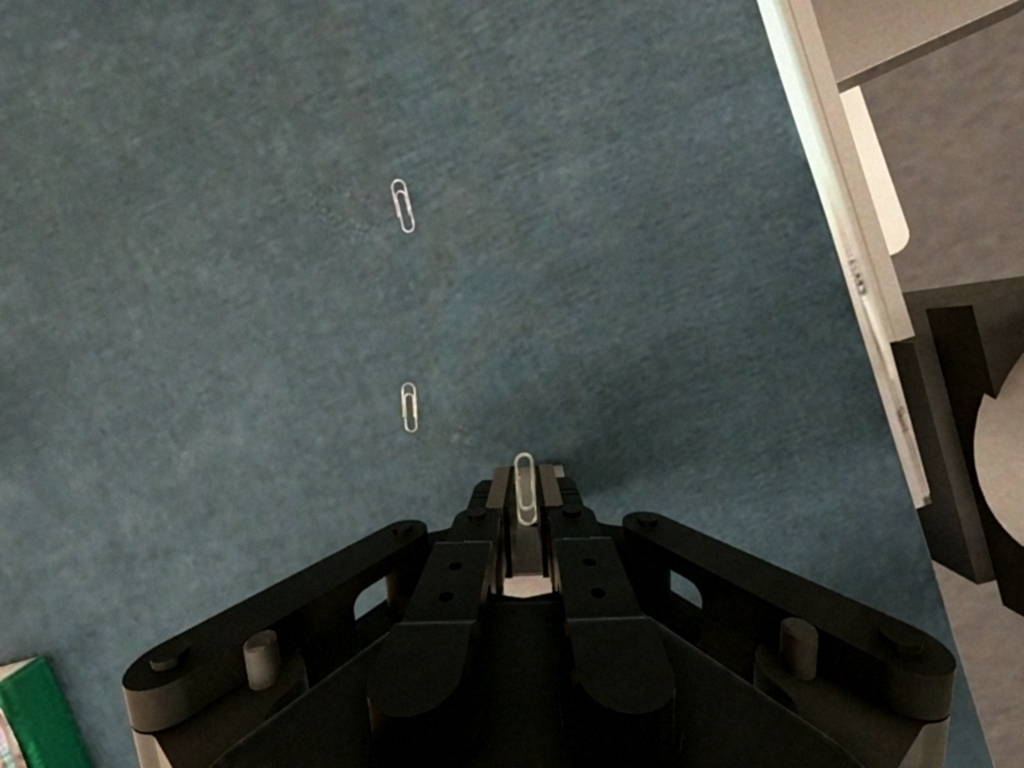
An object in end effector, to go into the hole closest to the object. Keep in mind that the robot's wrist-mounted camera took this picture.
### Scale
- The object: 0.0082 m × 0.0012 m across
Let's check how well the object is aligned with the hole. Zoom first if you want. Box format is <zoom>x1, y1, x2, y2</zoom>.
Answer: <zoom>470, 440, 590, 560</zoom>
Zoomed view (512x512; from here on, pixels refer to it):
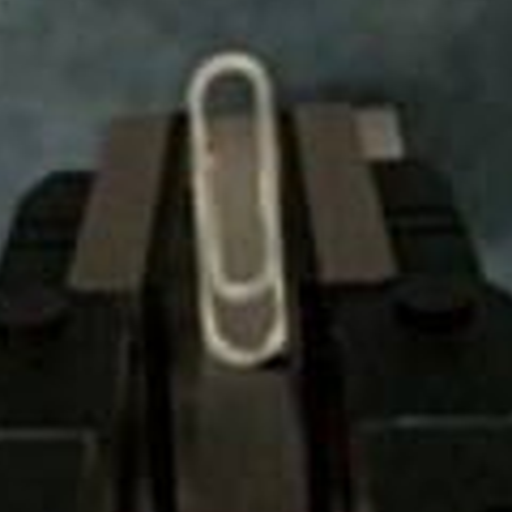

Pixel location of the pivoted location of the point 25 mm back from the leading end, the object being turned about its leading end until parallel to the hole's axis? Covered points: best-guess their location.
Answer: (226, 87)

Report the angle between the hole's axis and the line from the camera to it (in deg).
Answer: 66°

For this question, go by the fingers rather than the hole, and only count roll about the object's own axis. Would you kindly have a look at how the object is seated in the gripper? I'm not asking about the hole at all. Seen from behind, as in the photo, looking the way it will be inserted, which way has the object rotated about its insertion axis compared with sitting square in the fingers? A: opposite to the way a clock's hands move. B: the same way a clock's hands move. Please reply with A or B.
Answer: A

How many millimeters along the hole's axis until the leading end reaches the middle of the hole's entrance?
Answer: 1.4 mm

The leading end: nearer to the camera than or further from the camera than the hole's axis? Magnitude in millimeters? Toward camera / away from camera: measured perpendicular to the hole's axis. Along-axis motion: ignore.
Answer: nearer, 2.3 mm

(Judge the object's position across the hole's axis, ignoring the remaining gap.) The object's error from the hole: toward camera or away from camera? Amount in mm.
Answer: Toward camera, 2.3 mm.

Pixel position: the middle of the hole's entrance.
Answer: (316, 360)

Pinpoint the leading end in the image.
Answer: (248, 361)

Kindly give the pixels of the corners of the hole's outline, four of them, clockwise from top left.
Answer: (261, 356), (372, 350), (374, 365), (260, 370)

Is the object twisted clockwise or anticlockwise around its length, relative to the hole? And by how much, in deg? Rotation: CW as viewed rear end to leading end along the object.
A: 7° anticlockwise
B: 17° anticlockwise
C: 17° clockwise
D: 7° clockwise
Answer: B

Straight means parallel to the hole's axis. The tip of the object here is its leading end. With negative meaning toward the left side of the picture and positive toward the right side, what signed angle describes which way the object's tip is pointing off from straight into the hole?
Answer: -2°

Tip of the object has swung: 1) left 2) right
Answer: 1

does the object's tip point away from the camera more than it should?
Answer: yes

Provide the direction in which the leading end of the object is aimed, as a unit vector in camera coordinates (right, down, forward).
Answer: [0.05, 0.98, 0.17]
